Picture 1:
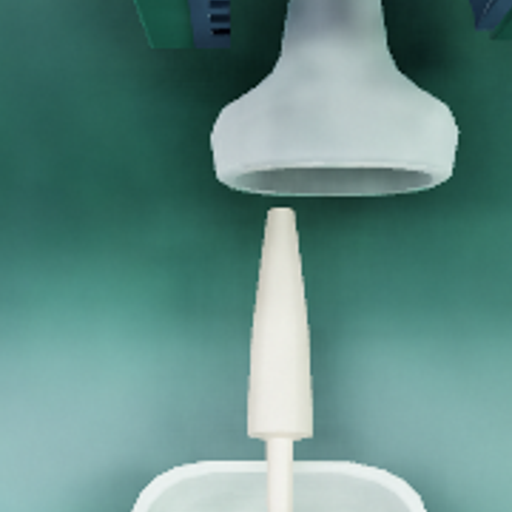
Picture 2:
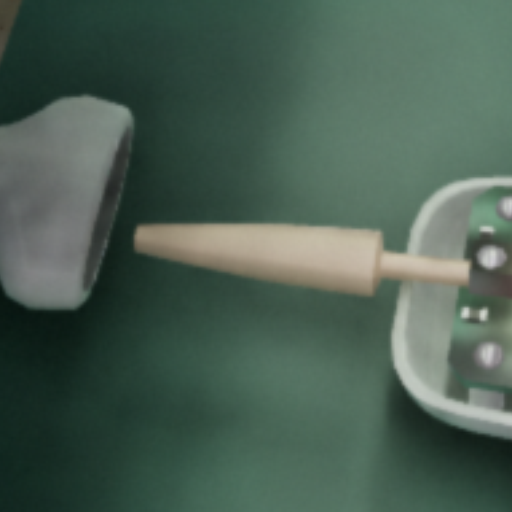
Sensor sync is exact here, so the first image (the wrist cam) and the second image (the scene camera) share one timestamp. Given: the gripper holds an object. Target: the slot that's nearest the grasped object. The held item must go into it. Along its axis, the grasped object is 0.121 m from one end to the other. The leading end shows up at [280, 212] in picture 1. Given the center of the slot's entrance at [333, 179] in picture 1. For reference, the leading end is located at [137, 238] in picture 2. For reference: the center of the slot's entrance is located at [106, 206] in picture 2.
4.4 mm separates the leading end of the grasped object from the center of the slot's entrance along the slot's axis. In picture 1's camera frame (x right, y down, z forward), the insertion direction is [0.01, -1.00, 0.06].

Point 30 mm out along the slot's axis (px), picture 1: [332, 448]
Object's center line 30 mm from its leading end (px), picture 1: [279, 487]
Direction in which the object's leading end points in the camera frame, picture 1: [0.02, -0.99, 0.15]
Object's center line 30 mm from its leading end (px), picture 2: [431, 269]
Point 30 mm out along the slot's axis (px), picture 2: [392, 253]
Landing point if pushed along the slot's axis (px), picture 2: [94, 231]
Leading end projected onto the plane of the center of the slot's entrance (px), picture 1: [281, 172]
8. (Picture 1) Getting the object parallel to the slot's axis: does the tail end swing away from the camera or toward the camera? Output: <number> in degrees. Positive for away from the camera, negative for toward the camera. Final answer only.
4.7
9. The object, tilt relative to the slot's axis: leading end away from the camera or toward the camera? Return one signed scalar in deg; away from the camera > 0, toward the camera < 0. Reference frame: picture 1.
4.7
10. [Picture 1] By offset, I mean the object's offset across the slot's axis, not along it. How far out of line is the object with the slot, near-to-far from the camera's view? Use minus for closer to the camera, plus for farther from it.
-2.8 mm
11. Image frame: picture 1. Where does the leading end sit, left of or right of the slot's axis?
Left
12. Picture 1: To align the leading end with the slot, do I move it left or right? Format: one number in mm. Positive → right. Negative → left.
5.7
